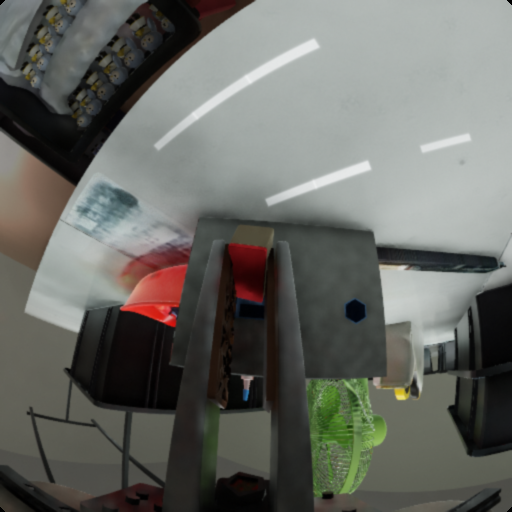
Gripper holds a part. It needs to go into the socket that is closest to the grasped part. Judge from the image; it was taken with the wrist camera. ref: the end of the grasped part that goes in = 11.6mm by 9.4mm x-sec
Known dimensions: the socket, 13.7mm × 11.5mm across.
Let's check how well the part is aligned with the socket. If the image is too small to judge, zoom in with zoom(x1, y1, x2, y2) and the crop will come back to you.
zoom(150, 210, 310, 370)
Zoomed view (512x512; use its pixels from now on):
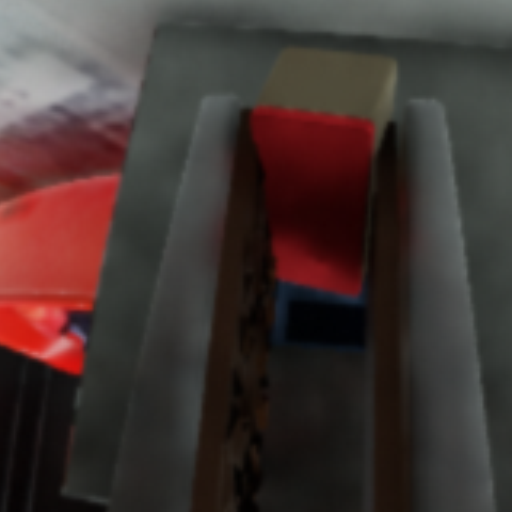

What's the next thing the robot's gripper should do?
Swing the part's rear end 10° towards the camera, pivoting on its leading end. Roll it 12° counterclockwise, as seen from its rear end. Shift the part 3.4 mm towards the camera. Then push it straight in.

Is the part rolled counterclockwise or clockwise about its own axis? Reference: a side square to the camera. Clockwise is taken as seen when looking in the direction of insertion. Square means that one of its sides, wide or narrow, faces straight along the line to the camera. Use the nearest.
Clockwise

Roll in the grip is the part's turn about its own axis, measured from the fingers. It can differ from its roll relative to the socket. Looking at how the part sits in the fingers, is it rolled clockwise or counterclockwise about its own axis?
Clockwise

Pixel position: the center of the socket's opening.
x=326, y=303

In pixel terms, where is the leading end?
x=326, y=259

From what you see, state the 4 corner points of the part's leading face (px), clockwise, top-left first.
x=297, y=218, x=378, y=239, x=357, y=301, x=273, y=278

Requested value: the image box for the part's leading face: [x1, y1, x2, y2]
[273, 218, 378, 301]

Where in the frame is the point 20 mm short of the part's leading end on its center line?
x=323, y=167

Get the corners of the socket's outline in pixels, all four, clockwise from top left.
x=281, y=260, x=379, y=268, x=373, y=348, x=272, y=339

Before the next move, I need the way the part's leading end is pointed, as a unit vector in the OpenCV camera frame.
[0.01, 0.61, 0.80]

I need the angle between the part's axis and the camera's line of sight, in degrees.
29

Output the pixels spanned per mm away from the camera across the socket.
7.0

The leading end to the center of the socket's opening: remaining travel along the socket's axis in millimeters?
9.1 mm

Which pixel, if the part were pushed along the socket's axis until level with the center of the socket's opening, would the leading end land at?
x=327, y=280
